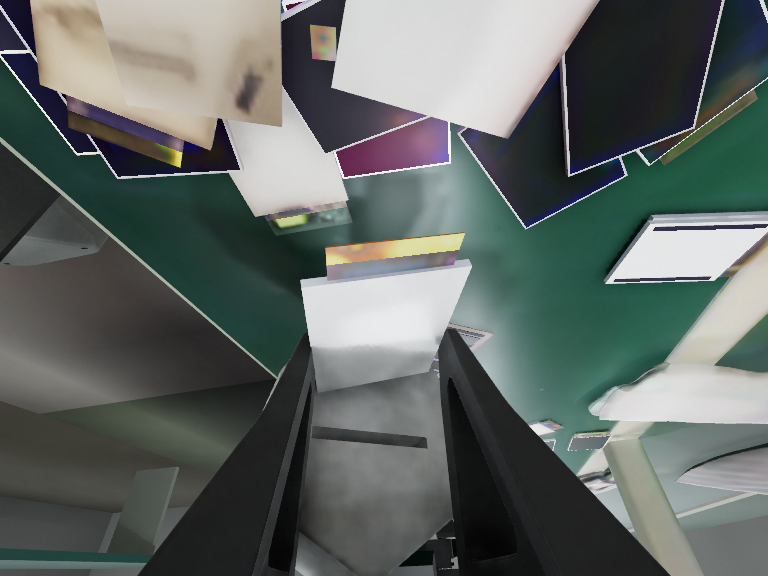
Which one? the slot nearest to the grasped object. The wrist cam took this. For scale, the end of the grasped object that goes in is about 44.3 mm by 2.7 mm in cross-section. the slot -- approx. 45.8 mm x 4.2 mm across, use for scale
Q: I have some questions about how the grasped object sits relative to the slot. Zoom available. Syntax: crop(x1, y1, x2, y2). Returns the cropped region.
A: crop(230, 150, 600, 520)
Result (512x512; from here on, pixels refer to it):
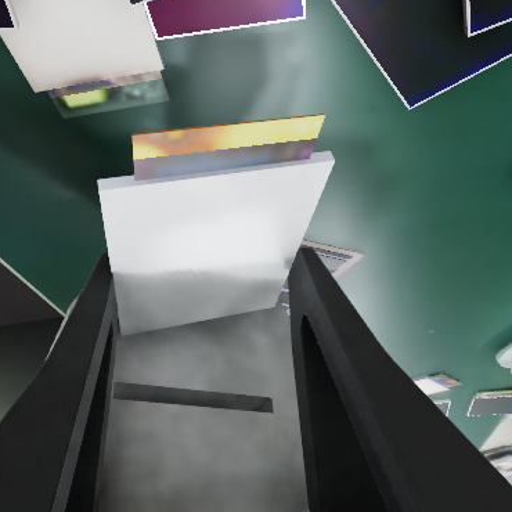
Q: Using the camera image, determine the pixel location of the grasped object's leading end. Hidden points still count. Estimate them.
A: (199, 317)
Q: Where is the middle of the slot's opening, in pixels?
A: (197, 398)
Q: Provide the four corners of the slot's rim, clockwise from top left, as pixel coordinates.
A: (114, 381), (271, 397), (273, 413), (112, 398)
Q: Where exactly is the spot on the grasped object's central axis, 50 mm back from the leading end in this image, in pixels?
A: (216, 212)
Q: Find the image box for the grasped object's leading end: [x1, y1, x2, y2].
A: [122, 299, 272, 335]
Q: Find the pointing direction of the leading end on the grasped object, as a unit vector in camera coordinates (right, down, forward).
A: [-0.09, 0.62, 0.78]
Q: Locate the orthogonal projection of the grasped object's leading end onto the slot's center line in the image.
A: (207, 390)
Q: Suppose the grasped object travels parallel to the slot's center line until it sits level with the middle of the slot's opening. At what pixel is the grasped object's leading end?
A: (190, 326)
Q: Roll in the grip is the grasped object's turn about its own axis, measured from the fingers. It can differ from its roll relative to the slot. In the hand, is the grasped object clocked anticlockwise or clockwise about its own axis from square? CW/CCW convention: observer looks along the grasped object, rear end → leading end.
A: Anticlockwise
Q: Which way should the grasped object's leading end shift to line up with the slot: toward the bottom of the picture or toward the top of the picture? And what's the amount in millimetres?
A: Down, 19.8 mm
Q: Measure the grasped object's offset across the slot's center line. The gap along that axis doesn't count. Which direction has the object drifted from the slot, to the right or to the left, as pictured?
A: It has drifted to the left.
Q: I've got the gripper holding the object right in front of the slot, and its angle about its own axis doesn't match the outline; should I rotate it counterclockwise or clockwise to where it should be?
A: Rotate it 11.8° clockwise.
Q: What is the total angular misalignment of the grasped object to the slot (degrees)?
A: 18.0 deg
